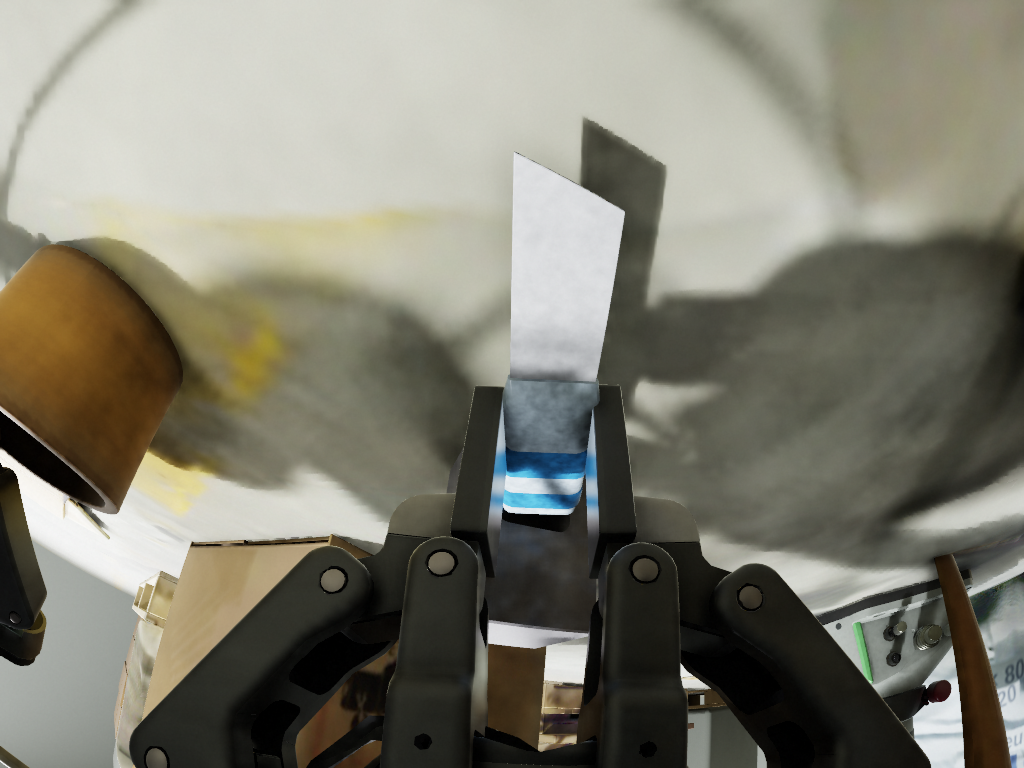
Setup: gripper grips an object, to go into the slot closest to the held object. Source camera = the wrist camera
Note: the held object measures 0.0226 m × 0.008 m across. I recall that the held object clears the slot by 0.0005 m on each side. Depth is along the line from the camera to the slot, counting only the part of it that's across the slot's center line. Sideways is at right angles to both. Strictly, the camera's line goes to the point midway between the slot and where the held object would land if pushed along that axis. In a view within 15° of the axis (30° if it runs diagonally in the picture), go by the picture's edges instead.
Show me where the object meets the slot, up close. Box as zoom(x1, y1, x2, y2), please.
zoom(370, 160, 780, 570)
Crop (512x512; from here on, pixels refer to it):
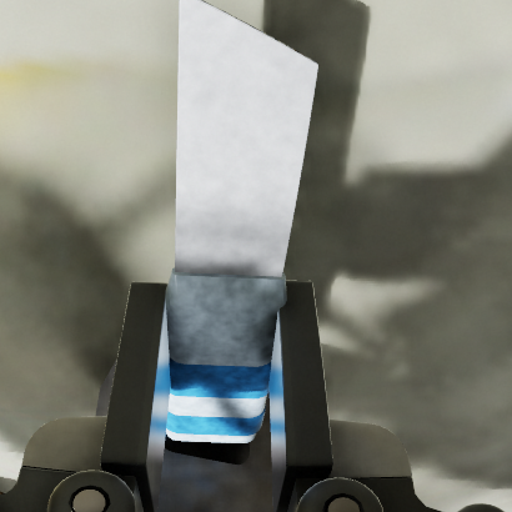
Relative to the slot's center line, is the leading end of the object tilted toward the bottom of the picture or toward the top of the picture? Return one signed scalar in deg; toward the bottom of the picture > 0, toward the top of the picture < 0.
19
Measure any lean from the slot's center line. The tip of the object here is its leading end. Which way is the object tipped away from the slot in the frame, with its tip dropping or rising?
dropping
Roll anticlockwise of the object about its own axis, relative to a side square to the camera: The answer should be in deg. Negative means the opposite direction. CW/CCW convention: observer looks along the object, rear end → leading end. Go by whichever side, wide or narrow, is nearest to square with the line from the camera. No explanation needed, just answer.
5
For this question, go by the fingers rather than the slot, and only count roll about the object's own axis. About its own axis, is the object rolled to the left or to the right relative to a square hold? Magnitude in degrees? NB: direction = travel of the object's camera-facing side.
1° right
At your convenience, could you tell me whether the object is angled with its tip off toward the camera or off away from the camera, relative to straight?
Away
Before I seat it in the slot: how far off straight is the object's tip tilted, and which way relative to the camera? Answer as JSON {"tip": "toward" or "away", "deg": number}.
{"tip": "away", "deg": 8}
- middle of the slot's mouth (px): (205, 441)
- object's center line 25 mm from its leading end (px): (217, 372)
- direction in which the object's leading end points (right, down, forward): [-0.01, 0.71, 0.71]
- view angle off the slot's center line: 31°
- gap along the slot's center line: 4 mm
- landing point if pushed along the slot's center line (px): (204, 440)
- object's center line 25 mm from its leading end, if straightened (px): (259, 390)
